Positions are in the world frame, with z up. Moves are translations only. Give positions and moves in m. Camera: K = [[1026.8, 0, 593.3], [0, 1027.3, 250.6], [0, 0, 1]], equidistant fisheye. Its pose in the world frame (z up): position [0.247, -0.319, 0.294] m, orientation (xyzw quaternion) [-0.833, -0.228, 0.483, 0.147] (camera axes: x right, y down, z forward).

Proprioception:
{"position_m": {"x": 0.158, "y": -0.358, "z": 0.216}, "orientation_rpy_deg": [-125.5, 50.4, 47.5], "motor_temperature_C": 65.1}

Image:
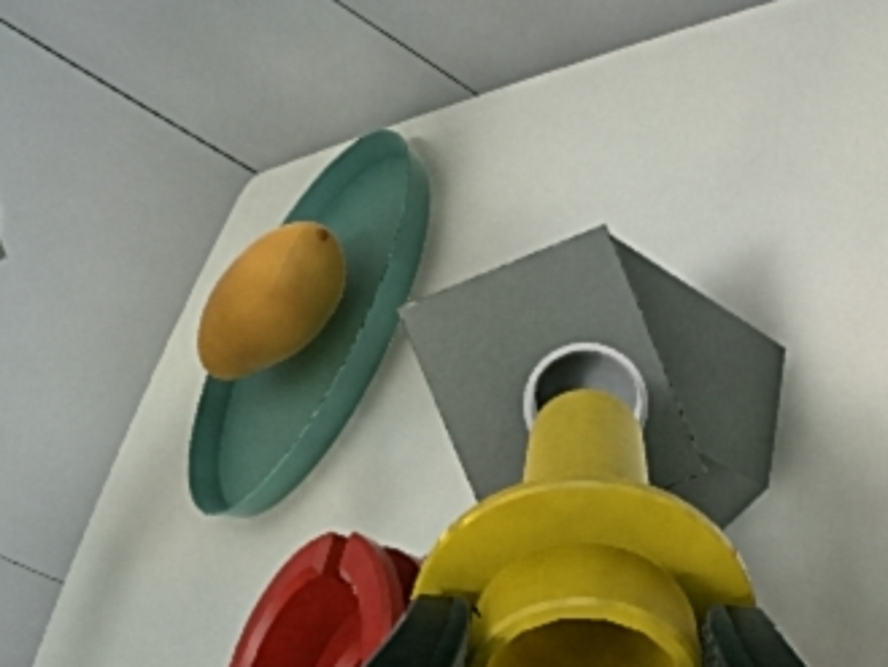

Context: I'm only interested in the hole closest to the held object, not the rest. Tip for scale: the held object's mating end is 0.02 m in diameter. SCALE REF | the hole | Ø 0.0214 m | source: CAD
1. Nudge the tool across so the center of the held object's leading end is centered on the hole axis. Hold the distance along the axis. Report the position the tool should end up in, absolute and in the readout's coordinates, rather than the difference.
{"x": 0.157, "y": -0.354, "z": 0.218}
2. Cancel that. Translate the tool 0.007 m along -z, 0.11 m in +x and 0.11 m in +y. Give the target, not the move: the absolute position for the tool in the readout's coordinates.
{"x": 0.268, "y": -0.248, "z": 0.209}
